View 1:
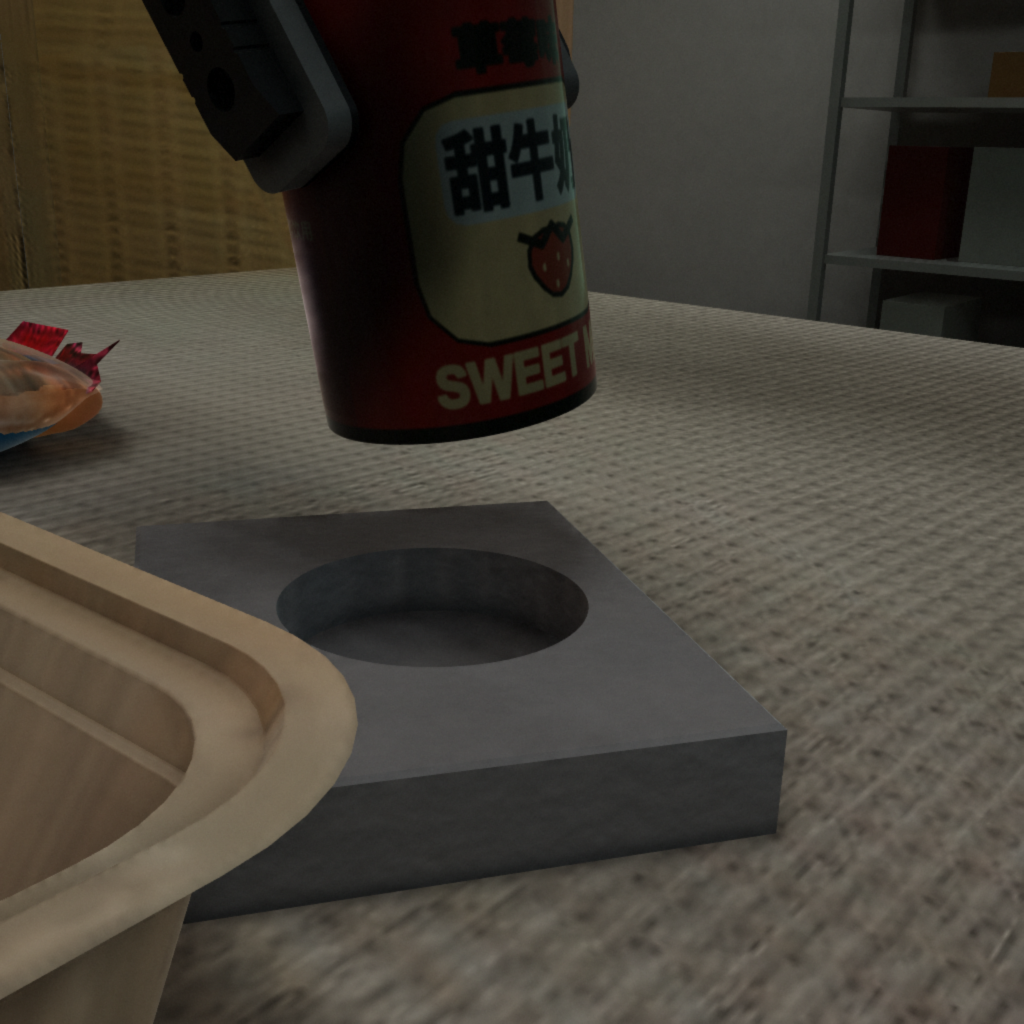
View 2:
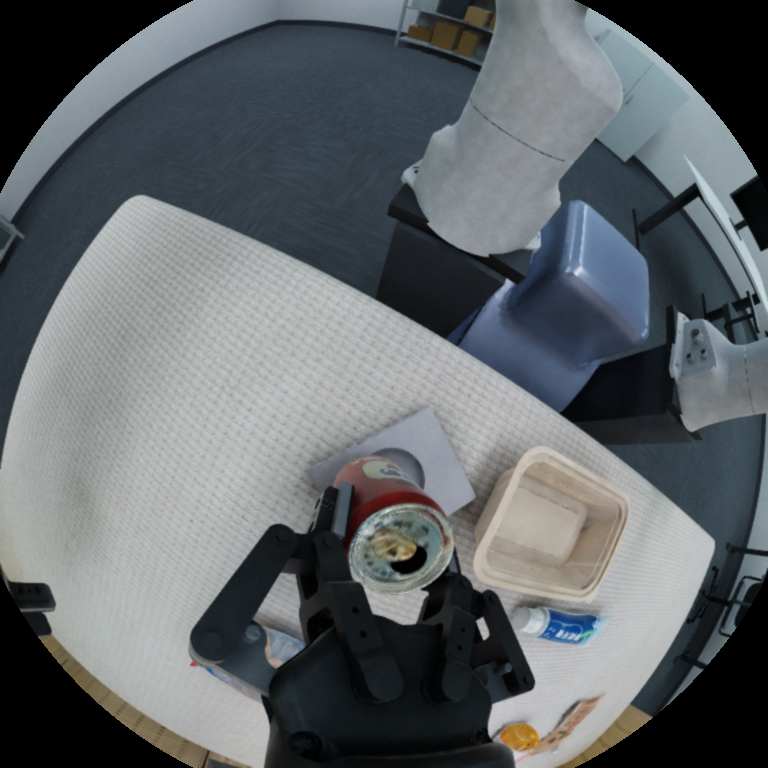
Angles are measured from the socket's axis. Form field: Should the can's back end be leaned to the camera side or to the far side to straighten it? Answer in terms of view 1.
The back end should be leaned 2° to the far side.
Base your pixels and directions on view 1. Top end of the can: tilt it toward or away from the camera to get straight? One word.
away
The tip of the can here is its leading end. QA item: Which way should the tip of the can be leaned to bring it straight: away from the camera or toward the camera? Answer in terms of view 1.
The tip should be leaned 2° toward the camera.
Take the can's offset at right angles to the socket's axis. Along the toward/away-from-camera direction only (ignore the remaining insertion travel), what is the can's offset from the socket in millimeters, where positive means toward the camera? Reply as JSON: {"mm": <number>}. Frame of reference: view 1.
{"mm": -20.0}
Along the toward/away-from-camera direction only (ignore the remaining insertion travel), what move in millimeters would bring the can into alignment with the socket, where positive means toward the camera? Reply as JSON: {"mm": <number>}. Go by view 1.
{"mm": 20.0}
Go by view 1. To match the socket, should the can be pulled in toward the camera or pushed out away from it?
Pulled in
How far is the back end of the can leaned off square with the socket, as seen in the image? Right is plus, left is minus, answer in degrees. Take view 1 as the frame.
-9°
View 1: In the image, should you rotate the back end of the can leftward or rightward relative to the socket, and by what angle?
Rightward, 9°
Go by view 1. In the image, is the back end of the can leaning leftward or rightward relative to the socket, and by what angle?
Leftward, 9°
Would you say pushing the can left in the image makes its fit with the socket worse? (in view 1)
No
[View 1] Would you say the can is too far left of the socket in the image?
No
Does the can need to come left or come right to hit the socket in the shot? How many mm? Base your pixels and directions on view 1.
Left, 5.1 mm
